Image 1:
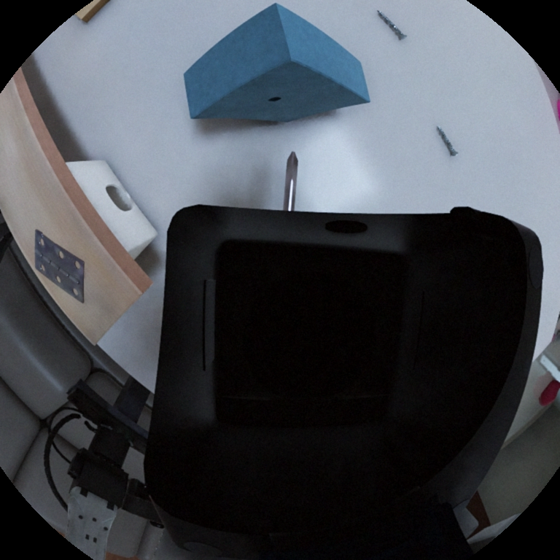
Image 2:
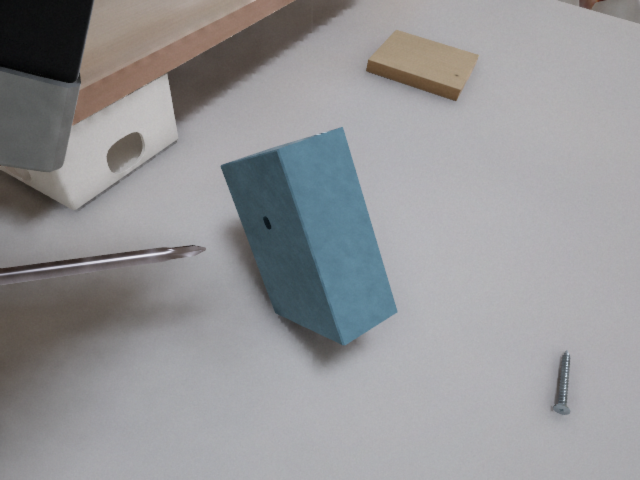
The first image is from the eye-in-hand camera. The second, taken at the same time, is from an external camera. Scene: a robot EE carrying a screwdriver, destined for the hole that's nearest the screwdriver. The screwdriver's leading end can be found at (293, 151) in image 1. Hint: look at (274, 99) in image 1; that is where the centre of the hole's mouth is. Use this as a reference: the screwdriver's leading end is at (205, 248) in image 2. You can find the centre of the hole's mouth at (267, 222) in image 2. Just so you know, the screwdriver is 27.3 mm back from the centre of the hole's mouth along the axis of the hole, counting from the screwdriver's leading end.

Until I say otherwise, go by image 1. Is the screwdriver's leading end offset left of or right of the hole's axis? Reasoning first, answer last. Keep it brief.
Leading end at (293, 151), hole at (274, 99)
Gap along the axis ≈ 27.3 mm
Pushed straight in, it lands at (282, 95)
Its miss has a component of 8.4 px right
Scale that way ≈ 2.28 px/mm
Offset = 8.4 / 2.28 = 3.7 mm
Answer: right

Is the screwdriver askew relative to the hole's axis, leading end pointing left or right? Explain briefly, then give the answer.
Leading end at (293, 151)
20 mm back along its center line: (289, 195)
If it were straight, that would be at (300, 195)
The difference has a component of 10.9 px left
At about 2.29 px/mm, that's 10.9 / 2.29 = 4.8 mm
Its tail end leans asin(4.8 / 20) = 14° that way, so its leading end points right
Answer: right

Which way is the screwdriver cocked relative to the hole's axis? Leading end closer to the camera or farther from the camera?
farther

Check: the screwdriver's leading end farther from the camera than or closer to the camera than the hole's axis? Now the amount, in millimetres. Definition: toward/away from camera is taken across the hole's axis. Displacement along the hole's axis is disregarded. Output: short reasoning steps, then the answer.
Image 1: leading end at (293, 151), hole at (274, 99)
Image 2: leading end at (205, 248), hole at (267, 222)
Let g be the gap along the axis, d the offset away from image 1's camera, and s the offset to the right in image 1
s ≈ 3.7 mm
In image 1 it looks 24.4 mm out along the axis: 0.94 g + 0.33 d - 0.01 s = 24.4
In image 2 it looks -0.2 mm across the axis (down is positive): 0.68 d + 0.73 s = -0.2
Solving: g = 27.5 mm, d = -4.3 mm
Answer: 4.3 mm closer
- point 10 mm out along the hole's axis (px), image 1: (278, 118)
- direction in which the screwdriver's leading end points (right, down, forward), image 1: [0.07, -0.94, -0.32]
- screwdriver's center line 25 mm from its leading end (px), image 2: (129, 259)
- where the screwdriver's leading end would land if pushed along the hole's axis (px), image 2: (271, 220)

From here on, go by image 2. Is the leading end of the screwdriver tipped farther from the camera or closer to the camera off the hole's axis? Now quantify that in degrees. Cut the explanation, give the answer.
4 deg closer

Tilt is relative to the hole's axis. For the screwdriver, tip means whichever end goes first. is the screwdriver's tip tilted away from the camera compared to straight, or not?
no
